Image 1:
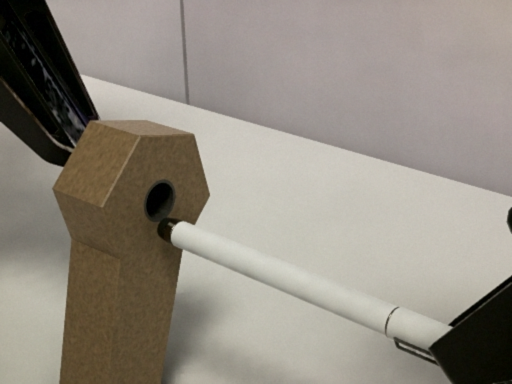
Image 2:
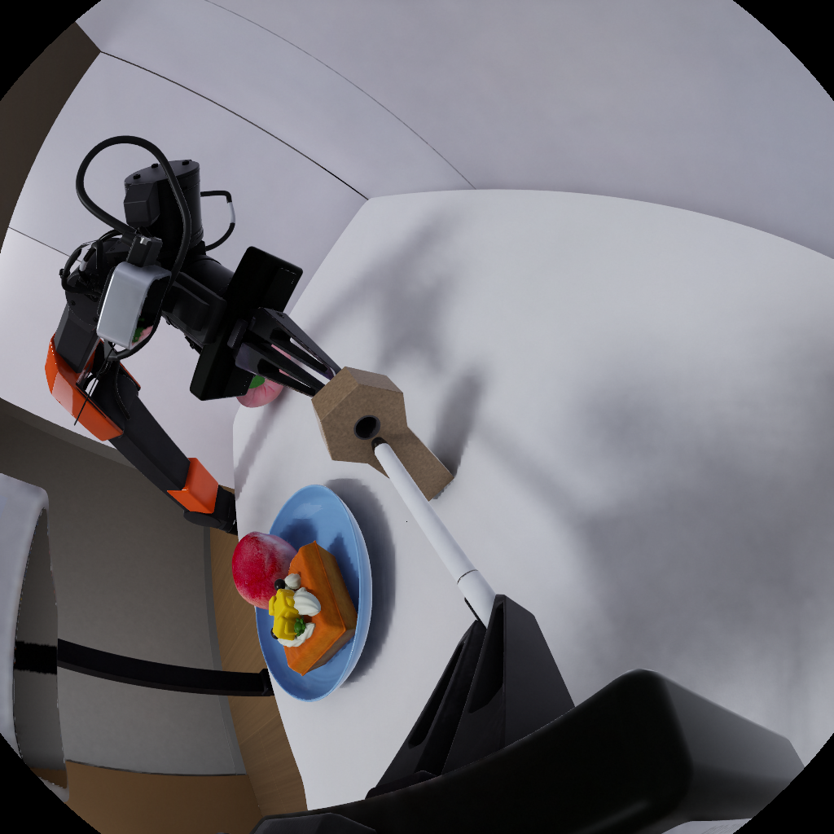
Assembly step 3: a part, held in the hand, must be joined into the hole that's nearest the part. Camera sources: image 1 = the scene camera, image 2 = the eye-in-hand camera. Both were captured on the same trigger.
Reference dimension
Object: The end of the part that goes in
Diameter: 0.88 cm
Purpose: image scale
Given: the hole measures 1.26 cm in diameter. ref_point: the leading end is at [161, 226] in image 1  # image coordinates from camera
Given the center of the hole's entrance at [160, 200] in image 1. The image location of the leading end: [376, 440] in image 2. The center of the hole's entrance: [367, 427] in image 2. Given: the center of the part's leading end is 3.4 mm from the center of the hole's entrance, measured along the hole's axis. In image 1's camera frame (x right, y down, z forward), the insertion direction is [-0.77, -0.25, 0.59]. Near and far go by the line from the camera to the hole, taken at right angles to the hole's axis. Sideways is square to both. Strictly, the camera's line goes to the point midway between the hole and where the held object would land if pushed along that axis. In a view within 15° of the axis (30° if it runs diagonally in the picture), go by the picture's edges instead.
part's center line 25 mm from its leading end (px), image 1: [216, 248]
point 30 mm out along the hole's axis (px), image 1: [227, 225]
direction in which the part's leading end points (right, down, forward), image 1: [-0.76, -0.27, 0.60]
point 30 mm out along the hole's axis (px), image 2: [389, 460]
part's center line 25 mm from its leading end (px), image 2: [394, 469]
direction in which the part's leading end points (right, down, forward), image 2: [-0.43, -0.49, 0.75]
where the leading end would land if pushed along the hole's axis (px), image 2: [374, 437]
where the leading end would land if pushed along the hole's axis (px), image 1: [153, 223]
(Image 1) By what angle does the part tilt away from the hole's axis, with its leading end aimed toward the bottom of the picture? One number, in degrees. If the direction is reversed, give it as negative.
-1
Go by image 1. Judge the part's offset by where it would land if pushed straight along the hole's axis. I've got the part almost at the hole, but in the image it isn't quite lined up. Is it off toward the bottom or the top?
bottom
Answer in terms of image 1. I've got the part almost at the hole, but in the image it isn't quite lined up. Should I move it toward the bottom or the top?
top
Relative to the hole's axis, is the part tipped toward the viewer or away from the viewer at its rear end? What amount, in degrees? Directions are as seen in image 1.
toward, 1 degree
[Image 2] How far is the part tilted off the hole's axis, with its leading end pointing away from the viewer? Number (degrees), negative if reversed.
-1
